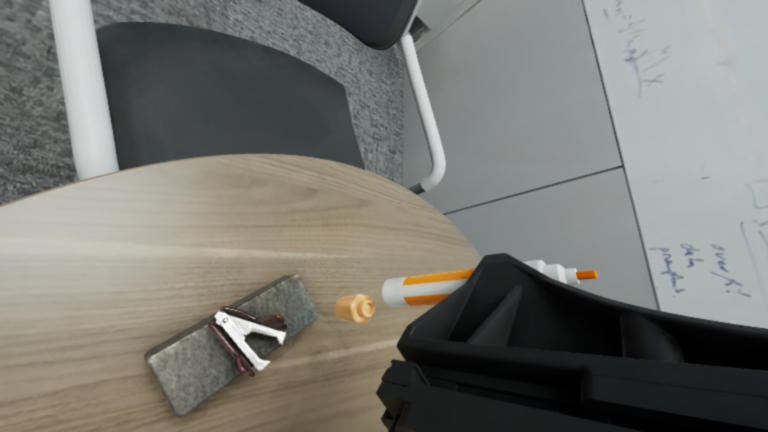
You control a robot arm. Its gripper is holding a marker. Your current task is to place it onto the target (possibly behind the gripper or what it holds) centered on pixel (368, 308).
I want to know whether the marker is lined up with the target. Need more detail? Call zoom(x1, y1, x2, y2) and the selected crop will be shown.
zoom(330, 250, 430, 350)
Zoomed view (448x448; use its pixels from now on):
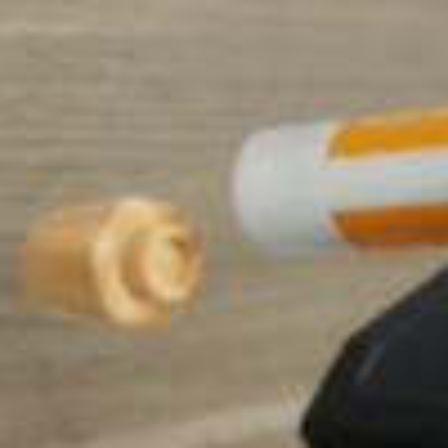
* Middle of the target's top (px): [174, 263]
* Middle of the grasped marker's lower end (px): [270, 192]
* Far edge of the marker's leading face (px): [308, 193]
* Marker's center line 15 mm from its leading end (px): [355, 185]
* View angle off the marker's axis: 51°
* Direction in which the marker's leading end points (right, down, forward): [-0.76, 0.23, 0.61]
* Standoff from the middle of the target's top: 11.8 mm
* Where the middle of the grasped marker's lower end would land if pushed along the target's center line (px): [217, 194]
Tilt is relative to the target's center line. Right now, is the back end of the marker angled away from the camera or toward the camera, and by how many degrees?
Away from the camera, 8 degrees
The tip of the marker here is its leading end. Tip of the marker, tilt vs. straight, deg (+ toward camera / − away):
8°
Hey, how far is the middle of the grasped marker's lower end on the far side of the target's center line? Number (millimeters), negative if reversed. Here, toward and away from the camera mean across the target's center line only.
8.3
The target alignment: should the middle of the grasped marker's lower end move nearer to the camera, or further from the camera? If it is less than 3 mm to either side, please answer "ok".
Nearer
